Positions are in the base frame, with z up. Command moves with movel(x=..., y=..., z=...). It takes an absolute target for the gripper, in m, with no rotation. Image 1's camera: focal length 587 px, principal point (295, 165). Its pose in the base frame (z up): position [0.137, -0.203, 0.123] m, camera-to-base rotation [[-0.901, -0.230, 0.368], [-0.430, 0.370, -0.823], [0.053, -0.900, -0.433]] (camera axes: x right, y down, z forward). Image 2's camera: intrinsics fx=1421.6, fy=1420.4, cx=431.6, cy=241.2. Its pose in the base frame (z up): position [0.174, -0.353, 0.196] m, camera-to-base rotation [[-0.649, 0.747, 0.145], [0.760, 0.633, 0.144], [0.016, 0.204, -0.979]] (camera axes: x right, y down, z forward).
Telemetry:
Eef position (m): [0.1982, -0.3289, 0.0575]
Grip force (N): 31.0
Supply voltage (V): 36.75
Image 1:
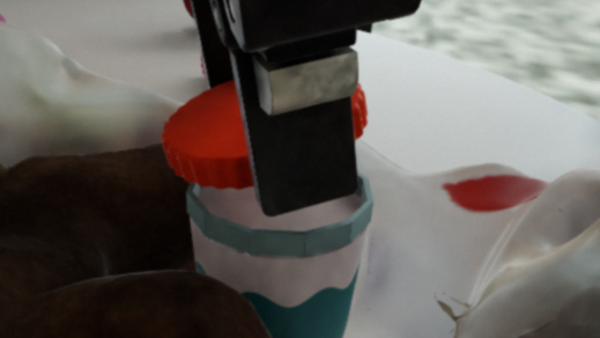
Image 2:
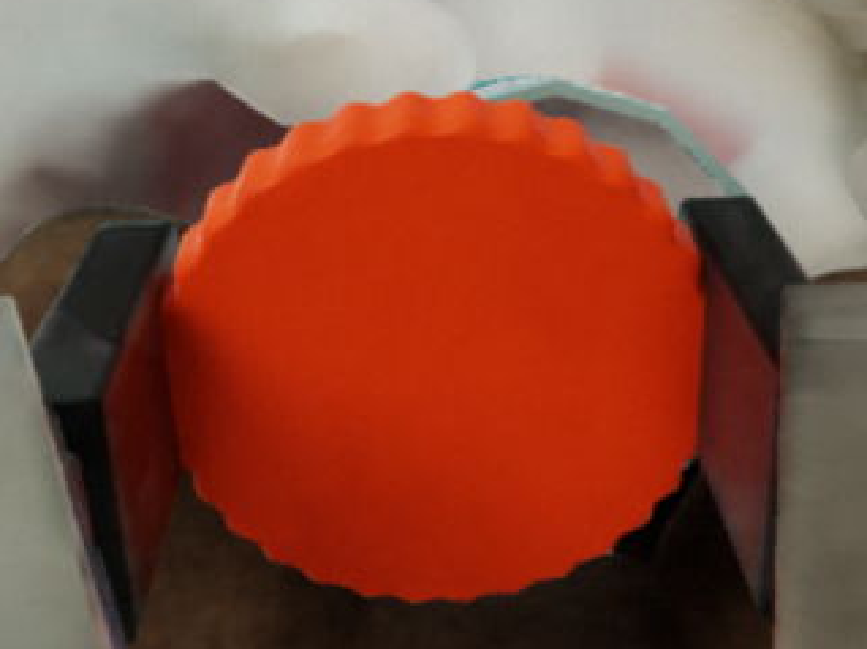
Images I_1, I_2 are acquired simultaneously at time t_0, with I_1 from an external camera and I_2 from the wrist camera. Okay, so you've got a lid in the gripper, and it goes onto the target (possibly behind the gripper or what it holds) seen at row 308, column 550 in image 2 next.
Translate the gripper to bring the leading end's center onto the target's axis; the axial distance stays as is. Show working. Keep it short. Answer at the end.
Now at [0.1982, -0.3289, 0.0575]
Move by [-0.0084, 0.0082, 0.0000]
x: 0.1982 - 0.0084 = 0.1898
y: -0.3289 + 0.0082 = -0.3207
z: 0.0575 + 0.0000 = 0.0575
Answer: movel(x=0.1898, y=-0.3207, z=0.0575)
